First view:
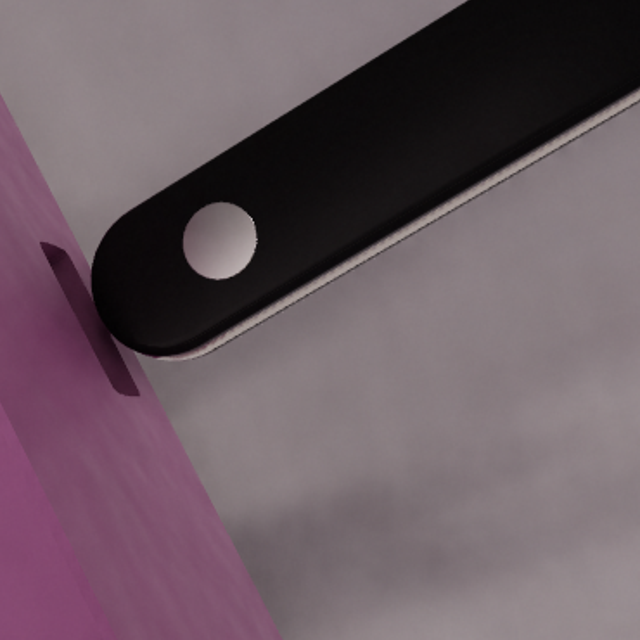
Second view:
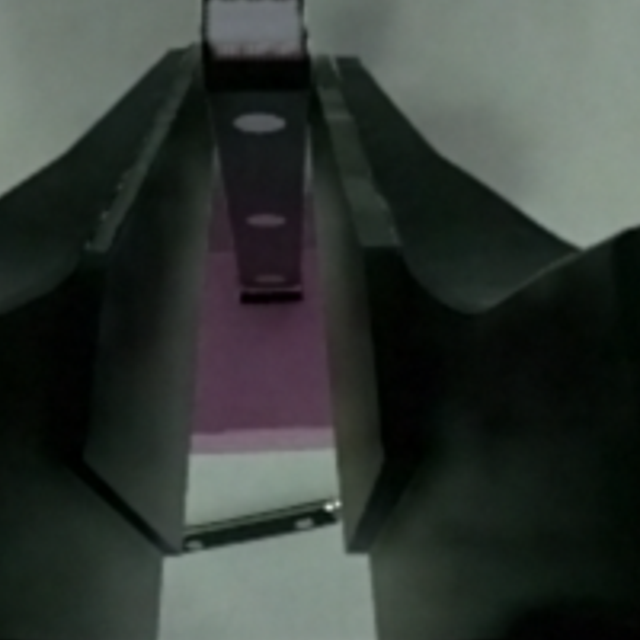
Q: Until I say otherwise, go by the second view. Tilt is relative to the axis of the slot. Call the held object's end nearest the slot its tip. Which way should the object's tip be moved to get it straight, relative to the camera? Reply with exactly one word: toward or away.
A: toward
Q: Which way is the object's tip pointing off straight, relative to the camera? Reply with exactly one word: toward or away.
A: away
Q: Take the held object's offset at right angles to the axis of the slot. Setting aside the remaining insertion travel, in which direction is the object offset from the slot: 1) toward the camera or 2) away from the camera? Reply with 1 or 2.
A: 2
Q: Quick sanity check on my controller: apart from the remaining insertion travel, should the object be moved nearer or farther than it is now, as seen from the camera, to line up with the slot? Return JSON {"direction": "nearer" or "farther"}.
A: {"direction": "nearer"}
